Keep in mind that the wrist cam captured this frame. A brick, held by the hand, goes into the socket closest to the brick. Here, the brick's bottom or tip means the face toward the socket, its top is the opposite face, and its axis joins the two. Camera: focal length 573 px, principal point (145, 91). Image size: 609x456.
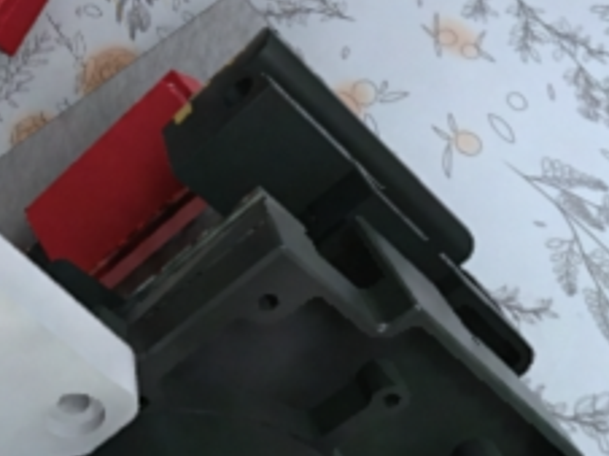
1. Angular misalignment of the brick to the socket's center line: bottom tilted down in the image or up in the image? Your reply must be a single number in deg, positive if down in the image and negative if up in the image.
-11

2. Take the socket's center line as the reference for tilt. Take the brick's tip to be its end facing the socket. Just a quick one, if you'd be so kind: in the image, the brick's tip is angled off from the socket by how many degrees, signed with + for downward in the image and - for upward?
-11°

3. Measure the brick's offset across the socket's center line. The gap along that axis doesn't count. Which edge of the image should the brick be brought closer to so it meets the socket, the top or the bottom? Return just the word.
top

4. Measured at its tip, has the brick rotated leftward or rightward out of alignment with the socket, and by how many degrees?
Rightward, 14°

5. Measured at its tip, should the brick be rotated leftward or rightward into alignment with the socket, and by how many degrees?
Leftward, 14°

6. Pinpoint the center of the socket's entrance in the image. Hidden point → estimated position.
(161, 187)

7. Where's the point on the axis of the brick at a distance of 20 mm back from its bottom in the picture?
(122, 185)

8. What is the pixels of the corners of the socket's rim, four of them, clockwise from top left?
(57, 205), (211, 94), (271, 168), (107, 289)

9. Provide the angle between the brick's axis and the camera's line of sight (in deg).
25 degrees

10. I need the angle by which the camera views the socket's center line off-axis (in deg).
16 degrees

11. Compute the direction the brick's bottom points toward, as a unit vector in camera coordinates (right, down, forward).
[0.44, 0.14, 0.89]

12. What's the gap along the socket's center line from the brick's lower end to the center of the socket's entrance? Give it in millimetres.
Unclear from this far: about 0 to 19 mm. A closer look would help.

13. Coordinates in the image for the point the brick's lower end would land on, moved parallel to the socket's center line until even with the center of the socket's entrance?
(160, 193)

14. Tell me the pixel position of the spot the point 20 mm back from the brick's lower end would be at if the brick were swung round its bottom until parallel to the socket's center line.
(138, 169)

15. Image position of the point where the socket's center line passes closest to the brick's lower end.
(153, 178)
